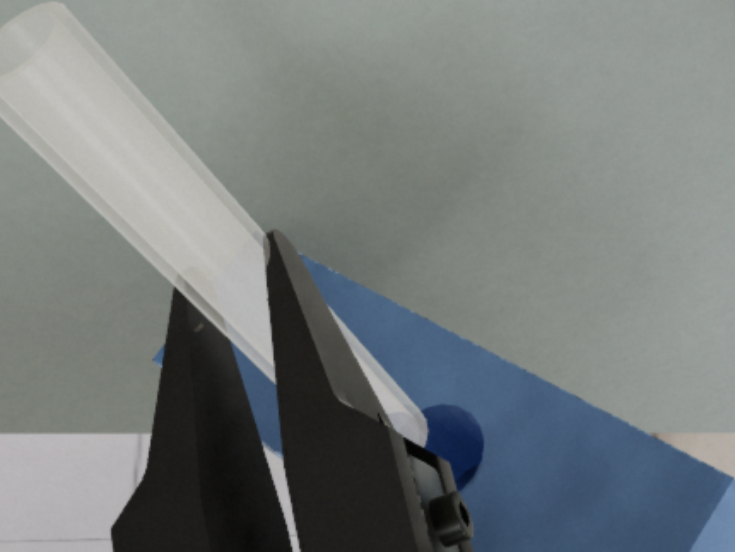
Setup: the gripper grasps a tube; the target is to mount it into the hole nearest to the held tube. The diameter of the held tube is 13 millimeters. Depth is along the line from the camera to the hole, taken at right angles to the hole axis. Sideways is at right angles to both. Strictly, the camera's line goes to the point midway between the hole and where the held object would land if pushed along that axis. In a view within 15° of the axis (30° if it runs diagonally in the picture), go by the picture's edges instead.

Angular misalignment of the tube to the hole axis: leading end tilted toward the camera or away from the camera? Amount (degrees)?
3 deg toward

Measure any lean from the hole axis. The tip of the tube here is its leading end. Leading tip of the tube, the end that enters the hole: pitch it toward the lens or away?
Away

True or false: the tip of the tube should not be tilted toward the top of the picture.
False

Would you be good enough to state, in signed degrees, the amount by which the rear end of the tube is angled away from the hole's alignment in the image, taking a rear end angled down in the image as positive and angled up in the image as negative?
-2°
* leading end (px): x=391, y=439
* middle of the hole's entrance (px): x=435, y=452
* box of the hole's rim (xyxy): [388, 404, 483, 503]
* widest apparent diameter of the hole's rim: 105 px
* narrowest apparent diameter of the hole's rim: 87 px
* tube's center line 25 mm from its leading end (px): x=314, y=358
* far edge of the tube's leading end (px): x=369, y=418
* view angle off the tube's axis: 40 deg
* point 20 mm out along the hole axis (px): x=382, y=399
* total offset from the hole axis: 3.5 mm
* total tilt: 4 deg
